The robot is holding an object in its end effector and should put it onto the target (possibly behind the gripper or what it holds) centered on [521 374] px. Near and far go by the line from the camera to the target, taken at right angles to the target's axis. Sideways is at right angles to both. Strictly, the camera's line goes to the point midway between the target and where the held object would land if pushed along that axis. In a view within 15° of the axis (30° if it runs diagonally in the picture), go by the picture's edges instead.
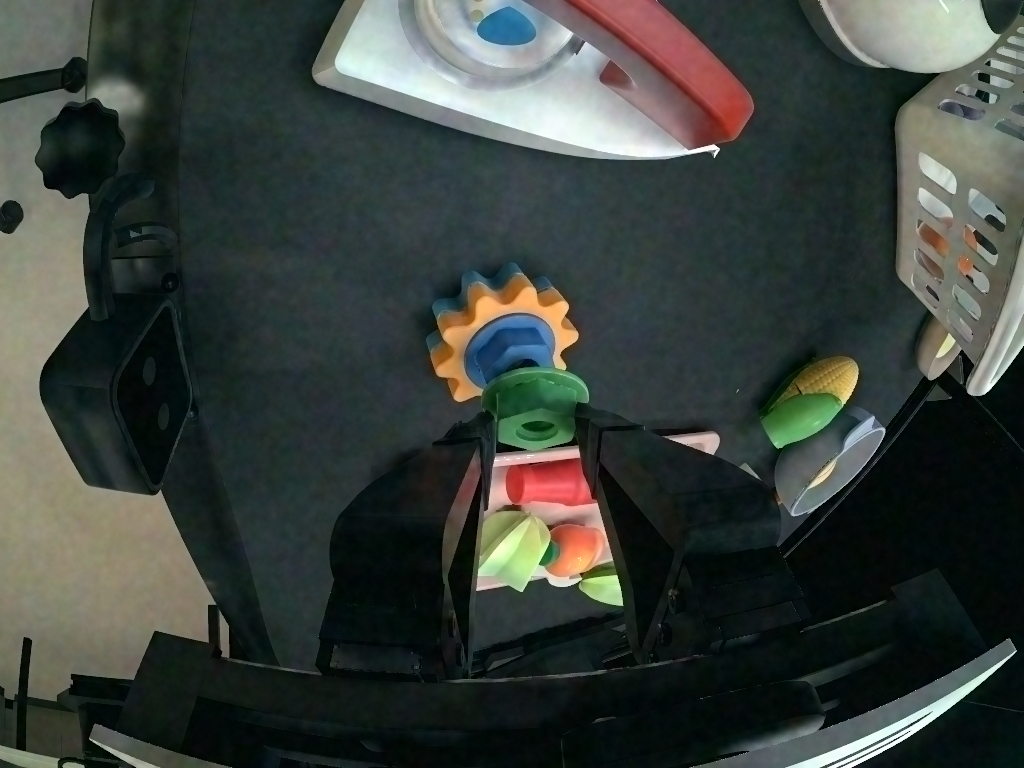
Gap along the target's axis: 12.1 mm
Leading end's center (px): x=534, y=397
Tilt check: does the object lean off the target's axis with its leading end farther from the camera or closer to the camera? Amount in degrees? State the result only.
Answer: 6.0° closer
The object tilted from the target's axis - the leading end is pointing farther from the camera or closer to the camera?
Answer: Closer
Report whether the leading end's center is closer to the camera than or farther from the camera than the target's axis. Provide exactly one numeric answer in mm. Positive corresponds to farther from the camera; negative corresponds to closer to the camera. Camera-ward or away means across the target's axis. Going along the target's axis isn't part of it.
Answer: -0.3
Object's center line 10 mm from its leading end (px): x=536, y=424
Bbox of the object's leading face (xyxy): [481, 365, 588, 423]
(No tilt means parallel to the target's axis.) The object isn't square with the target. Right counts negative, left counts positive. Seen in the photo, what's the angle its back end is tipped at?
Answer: 20.9°
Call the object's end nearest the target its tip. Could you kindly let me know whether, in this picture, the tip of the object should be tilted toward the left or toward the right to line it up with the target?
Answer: The tip should be tilted toward the left.
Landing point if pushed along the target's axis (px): x=521, y=373
